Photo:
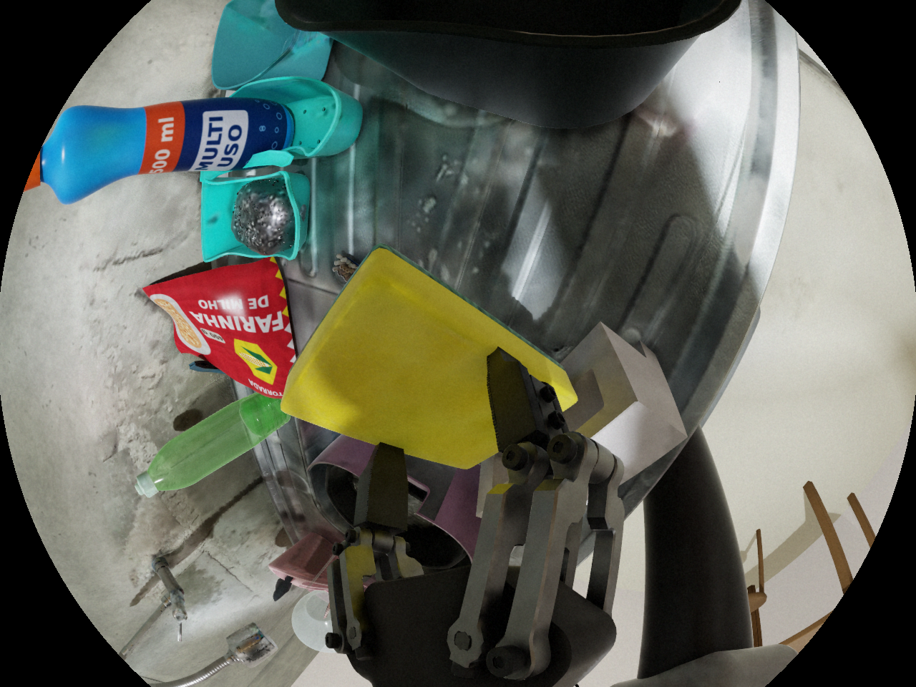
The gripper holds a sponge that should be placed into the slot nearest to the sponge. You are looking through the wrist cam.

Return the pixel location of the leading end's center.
[514, 423]
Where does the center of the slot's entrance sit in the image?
[539, 436]
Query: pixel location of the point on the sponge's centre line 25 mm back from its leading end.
[484, 411]
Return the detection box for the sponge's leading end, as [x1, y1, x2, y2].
[462, 367, 580, 470]
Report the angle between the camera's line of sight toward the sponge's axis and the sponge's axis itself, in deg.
41.7
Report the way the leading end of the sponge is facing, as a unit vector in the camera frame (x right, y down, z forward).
[0.73, 0.42, 0.54]
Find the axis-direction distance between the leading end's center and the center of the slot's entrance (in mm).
10.9
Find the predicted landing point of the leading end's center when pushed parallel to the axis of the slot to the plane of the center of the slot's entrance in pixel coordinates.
[528, 430]
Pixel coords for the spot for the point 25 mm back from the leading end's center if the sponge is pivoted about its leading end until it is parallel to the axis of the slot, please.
[477, 404]
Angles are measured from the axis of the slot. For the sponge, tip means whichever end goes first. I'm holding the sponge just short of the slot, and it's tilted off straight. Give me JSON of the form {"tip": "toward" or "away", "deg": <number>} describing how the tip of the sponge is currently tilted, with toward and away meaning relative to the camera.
{"tip": "away", "deg": 21.4}
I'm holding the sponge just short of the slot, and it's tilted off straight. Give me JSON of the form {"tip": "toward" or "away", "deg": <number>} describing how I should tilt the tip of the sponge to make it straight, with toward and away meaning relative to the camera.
{"tip": "toward", "deg": 21.4}
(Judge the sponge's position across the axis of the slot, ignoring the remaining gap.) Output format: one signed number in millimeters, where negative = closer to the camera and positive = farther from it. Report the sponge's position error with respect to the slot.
13.6
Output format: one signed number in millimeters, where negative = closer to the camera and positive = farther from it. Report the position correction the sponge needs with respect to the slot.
-13.6
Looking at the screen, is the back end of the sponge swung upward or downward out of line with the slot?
downward
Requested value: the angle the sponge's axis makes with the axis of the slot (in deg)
21.6
